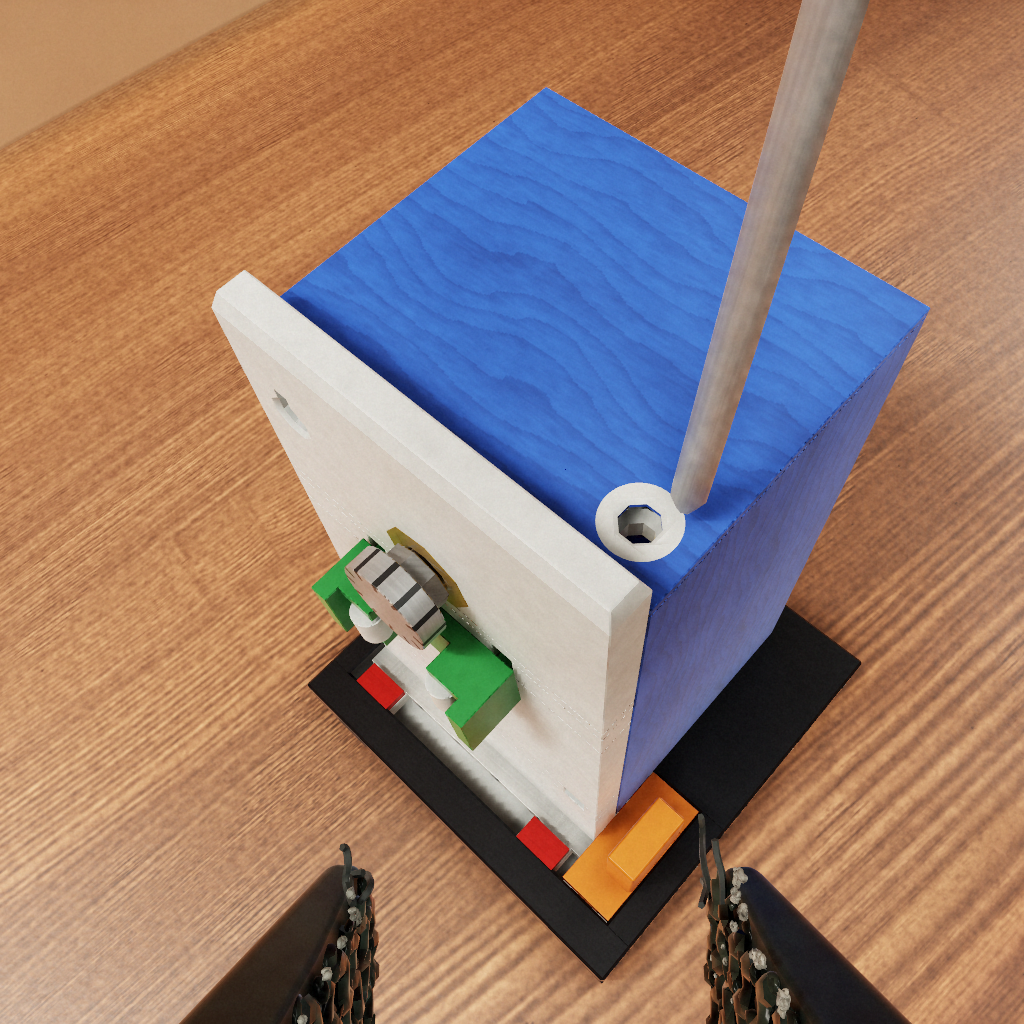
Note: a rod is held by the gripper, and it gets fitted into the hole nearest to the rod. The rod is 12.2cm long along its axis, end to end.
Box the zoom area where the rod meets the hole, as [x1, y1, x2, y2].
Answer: [550, 420, 780, 650]
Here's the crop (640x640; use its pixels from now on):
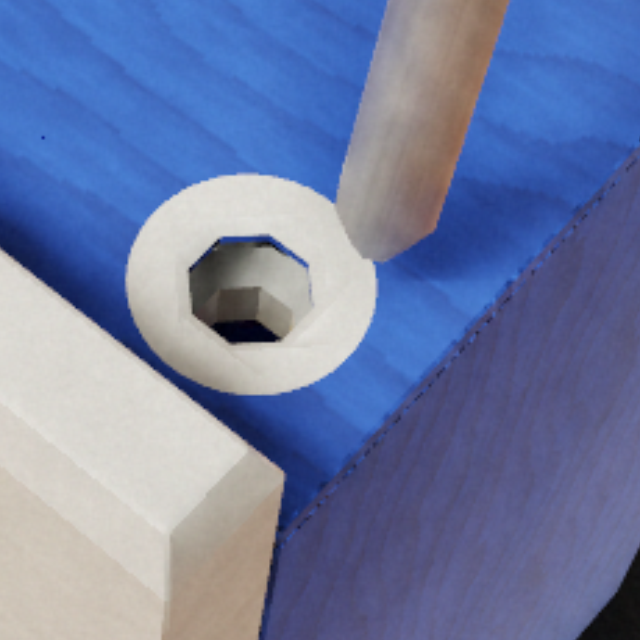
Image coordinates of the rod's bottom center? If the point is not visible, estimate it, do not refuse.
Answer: (375, 245)
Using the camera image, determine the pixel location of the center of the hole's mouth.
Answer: (250, 282)
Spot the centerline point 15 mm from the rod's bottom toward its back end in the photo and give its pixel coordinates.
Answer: (414, 113)
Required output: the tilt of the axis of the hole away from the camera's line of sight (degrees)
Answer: 28
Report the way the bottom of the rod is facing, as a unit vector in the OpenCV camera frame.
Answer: [-0.03, 0.58, 0.82]
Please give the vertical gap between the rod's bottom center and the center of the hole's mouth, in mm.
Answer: 4.9
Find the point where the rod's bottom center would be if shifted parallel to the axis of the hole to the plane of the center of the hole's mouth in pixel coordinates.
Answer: (368, 277)
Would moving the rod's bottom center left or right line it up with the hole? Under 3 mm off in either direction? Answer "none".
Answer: left
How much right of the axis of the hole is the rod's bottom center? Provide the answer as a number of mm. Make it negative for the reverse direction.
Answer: 8.3
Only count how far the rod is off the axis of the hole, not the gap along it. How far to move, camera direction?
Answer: 2.0 mm toward the camera.
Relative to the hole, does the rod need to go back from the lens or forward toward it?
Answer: Forward toward the lens, 2.0 mm.
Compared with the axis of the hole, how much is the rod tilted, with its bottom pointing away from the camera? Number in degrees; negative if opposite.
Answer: -8
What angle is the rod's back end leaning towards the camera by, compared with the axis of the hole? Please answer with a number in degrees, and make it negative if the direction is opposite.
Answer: -8
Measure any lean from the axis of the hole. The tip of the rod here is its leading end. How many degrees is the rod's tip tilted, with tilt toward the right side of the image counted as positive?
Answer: -3°
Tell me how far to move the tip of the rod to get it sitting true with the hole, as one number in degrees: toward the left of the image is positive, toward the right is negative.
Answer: -3°
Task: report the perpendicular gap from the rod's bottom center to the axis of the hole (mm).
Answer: 8.5
